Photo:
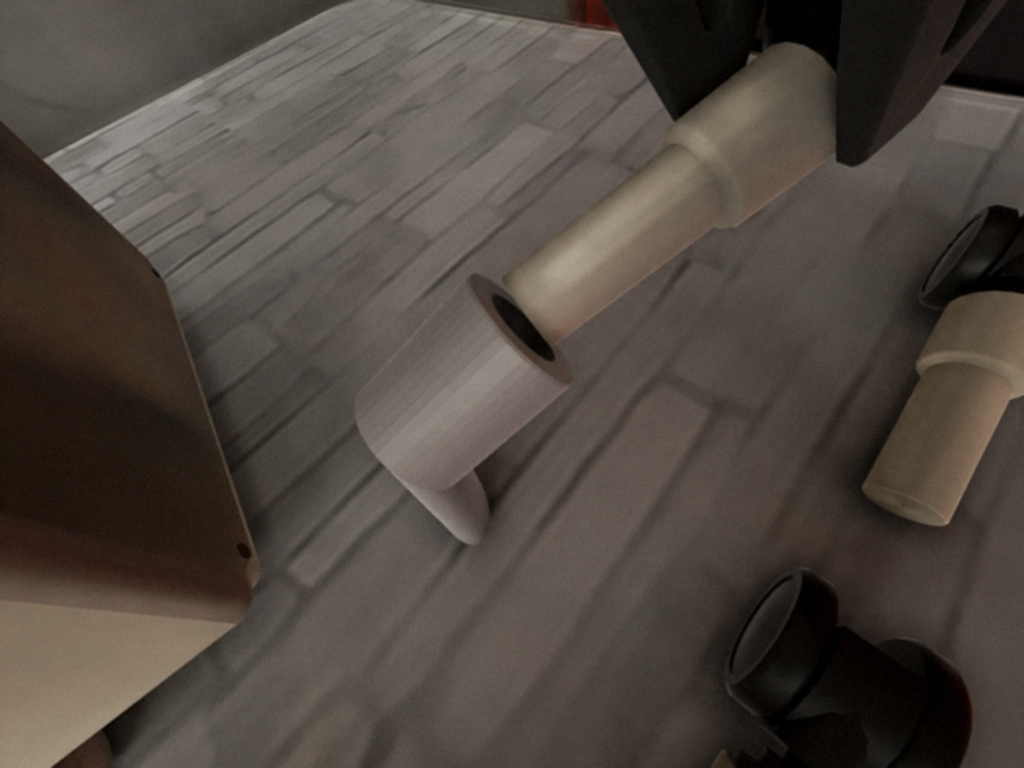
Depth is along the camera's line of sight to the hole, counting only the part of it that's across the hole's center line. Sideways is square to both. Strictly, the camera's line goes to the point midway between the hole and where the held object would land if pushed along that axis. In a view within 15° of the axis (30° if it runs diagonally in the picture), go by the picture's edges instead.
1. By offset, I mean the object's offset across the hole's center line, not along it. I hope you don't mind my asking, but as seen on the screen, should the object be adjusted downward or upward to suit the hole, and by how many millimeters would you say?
Downward, 2 mm
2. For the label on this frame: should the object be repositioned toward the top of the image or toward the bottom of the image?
Bottom
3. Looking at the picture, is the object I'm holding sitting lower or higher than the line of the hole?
higher
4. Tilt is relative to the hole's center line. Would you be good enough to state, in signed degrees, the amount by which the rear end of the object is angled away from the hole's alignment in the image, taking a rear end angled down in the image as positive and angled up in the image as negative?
+6.3°
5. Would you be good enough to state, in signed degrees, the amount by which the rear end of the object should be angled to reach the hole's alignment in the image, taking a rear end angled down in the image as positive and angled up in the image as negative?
-6.3°
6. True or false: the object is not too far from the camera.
False
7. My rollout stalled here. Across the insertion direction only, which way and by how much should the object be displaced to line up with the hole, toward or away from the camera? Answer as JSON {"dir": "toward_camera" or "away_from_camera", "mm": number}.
{"dir": "toward_camera", "mm": 2}
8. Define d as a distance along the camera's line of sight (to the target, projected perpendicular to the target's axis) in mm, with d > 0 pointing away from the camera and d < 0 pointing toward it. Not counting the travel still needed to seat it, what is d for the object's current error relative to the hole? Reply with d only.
2
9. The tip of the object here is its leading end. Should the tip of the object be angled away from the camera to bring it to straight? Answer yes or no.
yes
